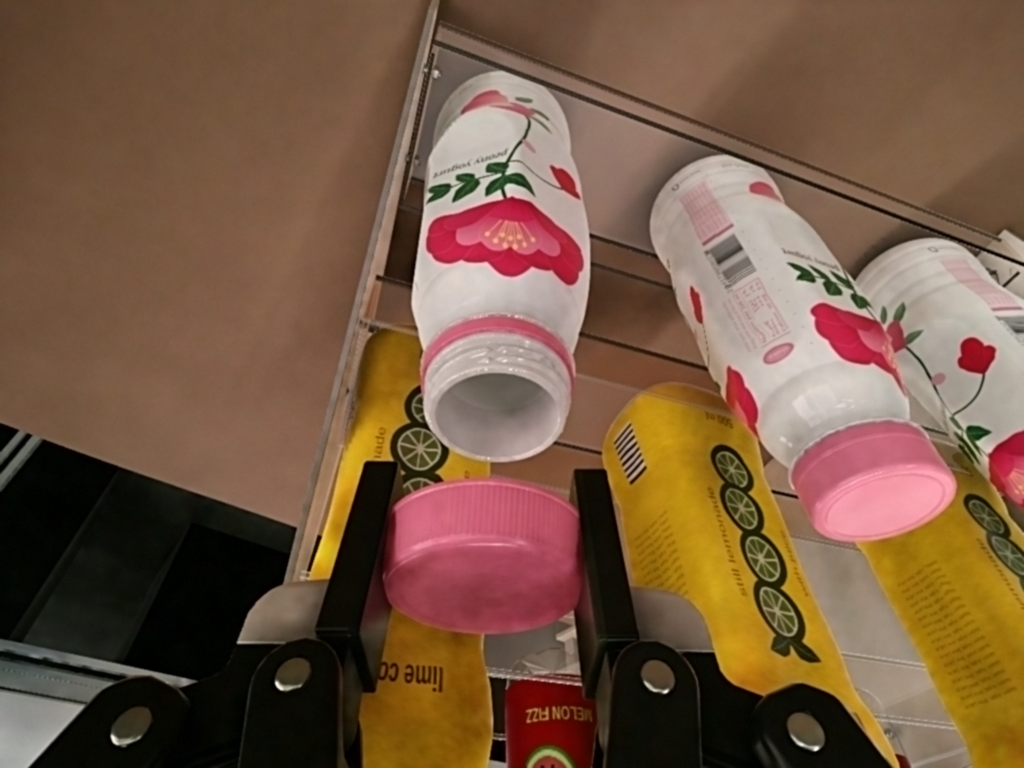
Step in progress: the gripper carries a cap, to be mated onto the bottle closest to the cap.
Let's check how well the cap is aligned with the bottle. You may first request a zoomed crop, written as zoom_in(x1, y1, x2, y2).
zoom_in(320, 280, 640, 600)
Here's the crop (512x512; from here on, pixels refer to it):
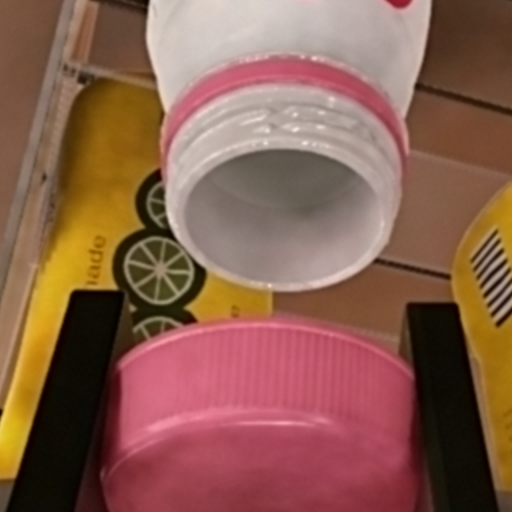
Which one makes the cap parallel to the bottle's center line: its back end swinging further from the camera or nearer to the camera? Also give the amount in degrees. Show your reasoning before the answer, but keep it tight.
Leading end at x=265, y=412
10 mm back along its center line: x=262, y=487
If it were straight, that would be at x=263, y=486
The difference has a component of 0.9 px further from the camera
At about 4.08 px/mm, that's 0.9 / 4.08 = 0.2 mm
Its back end leans asin(0.2 / 10) = 1° that way, so its leading end points nearer to the camera
Final answer: 1° nearer
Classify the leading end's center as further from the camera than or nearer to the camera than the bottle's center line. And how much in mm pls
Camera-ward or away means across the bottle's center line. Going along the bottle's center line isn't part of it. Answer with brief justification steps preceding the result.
Leading end at x=265, y=412, bottle at x=283, y=222
Gap along the axis ≈ 33.8 mm
Pushed straight on, it lands at x=271, y=219
Its miss has a component of 2.7 px nearer to the camera
Scale that way ≈ 4.44 px/mm
Offset = 2.7 / 4.44 = 0.6 mm
Final answer: 0.6 mm nearer
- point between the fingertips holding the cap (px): x=269, y=334
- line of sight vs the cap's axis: 60°
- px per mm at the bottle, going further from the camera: 4.4
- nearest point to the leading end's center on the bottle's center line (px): x=279, y=415
